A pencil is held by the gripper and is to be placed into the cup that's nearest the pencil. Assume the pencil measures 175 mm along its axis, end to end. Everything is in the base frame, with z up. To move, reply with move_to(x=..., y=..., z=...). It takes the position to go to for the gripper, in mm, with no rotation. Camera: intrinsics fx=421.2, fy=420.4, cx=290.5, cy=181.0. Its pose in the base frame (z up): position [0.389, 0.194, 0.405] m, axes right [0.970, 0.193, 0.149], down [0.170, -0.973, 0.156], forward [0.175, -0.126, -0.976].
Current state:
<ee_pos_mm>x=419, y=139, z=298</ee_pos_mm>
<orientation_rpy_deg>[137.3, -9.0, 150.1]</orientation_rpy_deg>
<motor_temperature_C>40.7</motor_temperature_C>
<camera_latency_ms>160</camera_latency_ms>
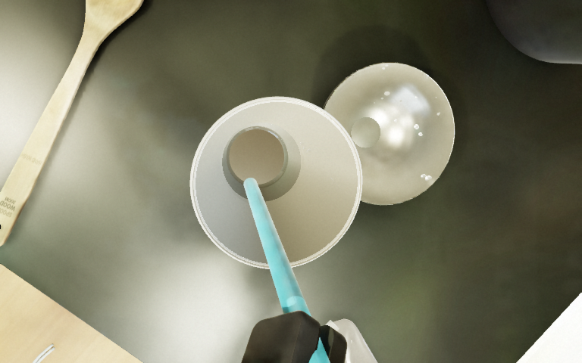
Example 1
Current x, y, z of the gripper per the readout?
x=419, y=139, z=298
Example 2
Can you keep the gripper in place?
move_to(x=419, y=139, z=298)
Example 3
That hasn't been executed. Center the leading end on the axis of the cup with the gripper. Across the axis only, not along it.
move_to(x=435, y=140, z=298)
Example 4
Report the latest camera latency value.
160 ms
